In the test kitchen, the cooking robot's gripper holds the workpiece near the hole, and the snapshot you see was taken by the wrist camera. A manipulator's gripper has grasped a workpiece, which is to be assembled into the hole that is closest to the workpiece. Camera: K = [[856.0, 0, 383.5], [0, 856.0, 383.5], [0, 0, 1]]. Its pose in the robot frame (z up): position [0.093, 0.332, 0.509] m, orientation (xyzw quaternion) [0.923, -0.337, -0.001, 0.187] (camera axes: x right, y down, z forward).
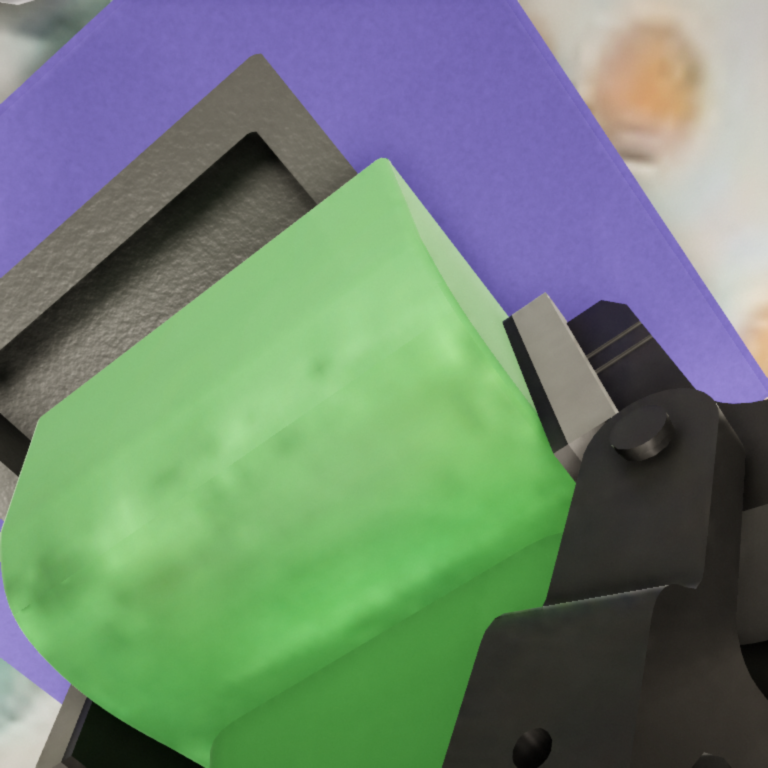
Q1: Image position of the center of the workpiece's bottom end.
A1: (339, 433)
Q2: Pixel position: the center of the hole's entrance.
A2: (237, 420)
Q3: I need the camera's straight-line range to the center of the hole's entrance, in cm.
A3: 14.0 cm
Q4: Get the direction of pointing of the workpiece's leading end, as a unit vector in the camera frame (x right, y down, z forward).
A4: [-0.13, -0.56, 0.82]
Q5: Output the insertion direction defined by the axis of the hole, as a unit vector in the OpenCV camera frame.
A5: [-0.12, -0.35, 0.93]
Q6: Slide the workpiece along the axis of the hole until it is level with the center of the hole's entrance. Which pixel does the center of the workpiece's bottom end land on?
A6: (334, 407)
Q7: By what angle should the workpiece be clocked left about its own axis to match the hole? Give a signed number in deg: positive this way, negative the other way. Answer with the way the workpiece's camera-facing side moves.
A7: 1
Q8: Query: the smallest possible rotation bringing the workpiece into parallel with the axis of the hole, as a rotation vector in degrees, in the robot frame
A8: [-11, 8, 0]
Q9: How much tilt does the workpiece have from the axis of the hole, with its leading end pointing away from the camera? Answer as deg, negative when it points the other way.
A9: -14
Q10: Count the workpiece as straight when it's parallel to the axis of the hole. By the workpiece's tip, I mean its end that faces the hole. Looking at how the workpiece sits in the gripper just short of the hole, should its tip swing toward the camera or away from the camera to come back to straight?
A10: Its tip should swing 14° away from the camera.
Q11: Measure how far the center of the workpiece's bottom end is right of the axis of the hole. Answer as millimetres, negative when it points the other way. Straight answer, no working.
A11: 15.7
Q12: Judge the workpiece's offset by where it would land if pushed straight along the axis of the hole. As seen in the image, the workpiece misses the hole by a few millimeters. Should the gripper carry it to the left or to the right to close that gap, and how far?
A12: To the left, 15.7 mm
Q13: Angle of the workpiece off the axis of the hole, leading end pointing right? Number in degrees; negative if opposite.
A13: -1
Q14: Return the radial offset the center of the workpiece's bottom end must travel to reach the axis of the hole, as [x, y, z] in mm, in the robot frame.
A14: [-13.2, 8.7, 0.0]
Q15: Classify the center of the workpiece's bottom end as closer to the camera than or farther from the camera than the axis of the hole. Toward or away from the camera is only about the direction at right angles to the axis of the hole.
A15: Closer
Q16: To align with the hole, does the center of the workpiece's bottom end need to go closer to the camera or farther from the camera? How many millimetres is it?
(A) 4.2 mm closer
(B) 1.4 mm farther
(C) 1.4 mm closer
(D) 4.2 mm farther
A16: B
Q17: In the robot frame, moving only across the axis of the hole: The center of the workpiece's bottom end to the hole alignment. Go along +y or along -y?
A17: +y
